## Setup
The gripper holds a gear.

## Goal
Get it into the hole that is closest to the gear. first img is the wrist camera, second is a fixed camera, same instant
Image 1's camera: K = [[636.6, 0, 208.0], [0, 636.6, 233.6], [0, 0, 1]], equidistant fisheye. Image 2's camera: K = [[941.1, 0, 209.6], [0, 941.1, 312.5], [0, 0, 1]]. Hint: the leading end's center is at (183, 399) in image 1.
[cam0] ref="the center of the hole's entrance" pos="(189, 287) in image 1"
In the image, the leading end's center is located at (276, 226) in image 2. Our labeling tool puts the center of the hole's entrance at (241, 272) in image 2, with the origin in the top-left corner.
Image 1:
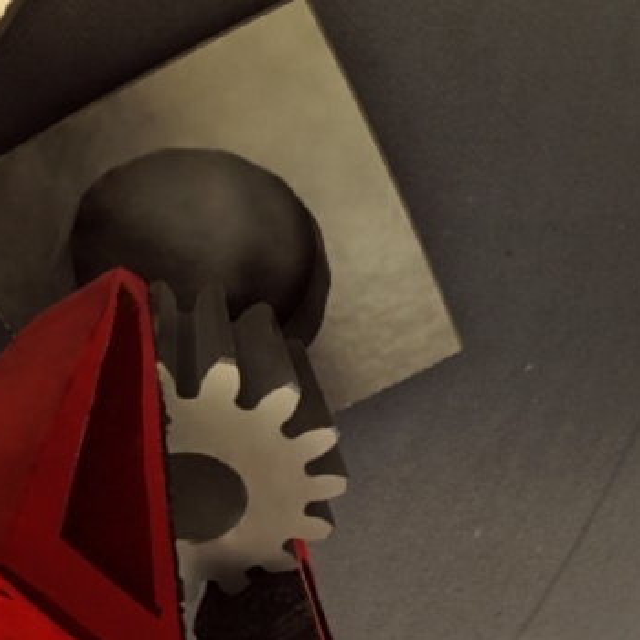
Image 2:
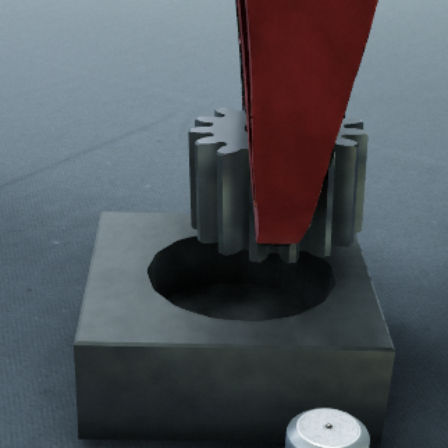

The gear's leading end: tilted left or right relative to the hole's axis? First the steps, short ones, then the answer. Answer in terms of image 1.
Leading end at (183, 399)
20 mm back along its center line: (184, 474)
If it were straight, that would be at (177, 476)
The difference has a component of 6.9 px right
At about 7.44 px/mm, that's 6.9 / 7.44 = 0.9 mm
Its tail end leans asin(0.9 / 20) = 3° that way, so its leading end points left
Answer: left

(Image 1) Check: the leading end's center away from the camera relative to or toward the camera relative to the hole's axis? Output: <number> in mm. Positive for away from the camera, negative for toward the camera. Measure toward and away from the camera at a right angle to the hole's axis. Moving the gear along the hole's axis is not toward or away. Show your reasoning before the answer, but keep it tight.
Image 1: leading end at (183, 399), hole at (189, 287)
Image 2: leading end at (276, 226), hole at (241, 272)
Let g be the gap along the axis, d the offset away from image 1's camera, and s the offset to the right in image 1
s ≈ 0.5 mm
In image 1 it looks 18.1 mm out along the axis: 0.38 g + 0.92 d - 0.01 s = 18.1
In image 2 it looks 12.0 mm out along the axis: 0.88 g + 0.41 d + 0.23 s = 12.0
Solving: g = 5.4 mm, d = 17.5 mm
Answer: +17.5

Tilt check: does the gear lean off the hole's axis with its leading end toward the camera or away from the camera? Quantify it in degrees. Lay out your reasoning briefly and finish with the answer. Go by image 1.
If it were straight, the gear would be seen about 32° from end-on
It's seen about 31° from end-on
Its tail end leans 32 - 31 = 1° toward the camera, so its leading end points away from the camera
Answer: away, 1 deg
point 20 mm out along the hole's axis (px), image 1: (184, 346)
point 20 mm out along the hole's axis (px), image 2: (245, 195)
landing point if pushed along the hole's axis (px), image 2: (274, 245)
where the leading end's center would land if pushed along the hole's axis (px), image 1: (184, 382)
